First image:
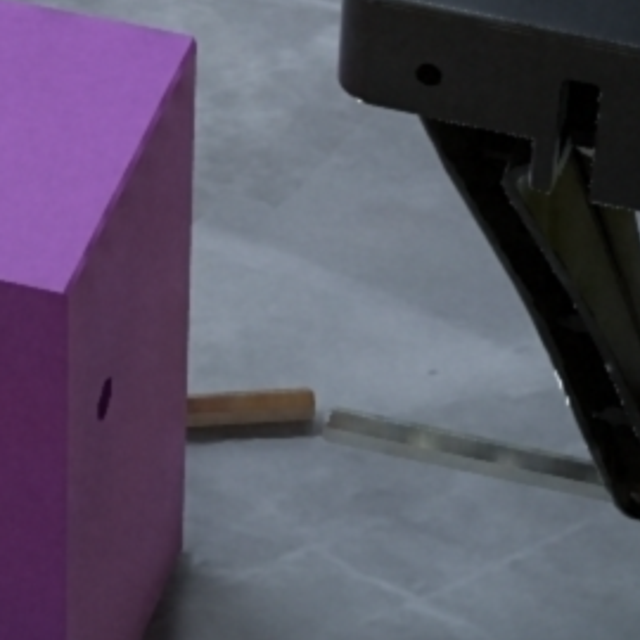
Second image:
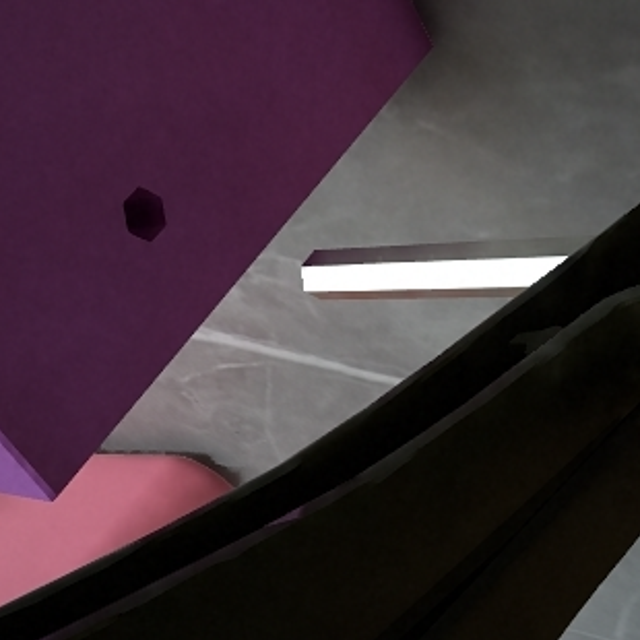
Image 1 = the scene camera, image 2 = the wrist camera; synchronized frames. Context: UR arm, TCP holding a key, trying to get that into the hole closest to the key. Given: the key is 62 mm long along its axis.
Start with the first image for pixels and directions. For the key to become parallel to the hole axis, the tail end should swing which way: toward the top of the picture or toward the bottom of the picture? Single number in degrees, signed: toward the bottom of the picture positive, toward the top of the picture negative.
0

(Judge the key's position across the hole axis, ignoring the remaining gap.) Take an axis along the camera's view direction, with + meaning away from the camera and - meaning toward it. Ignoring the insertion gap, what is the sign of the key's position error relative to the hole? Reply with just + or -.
-

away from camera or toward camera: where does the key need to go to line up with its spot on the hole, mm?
away from camera, 7.4 mm

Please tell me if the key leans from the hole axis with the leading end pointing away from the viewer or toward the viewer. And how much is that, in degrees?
Away, 1°
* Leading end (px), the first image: (326, 422)
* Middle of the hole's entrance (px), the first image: (104, 400)
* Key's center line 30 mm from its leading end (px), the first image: (578, 478)
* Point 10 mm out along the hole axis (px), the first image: (185, 417)
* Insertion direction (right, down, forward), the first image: [-0.95, -0.20, 0.23]
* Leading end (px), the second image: (313, 274)
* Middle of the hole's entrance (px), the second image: (144, 214)
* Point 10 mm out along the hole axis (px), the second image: (206, 208)
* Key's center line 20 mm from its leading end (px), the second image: (499, 271)
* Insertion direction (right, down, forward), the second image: [-0.75, 0.03, 0.66]
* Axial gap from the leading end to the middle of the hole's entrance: 28.0 mm
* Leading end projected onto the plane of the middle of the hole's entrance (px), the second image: (121, 282)
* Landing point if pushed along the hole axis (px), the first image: (96, 372)
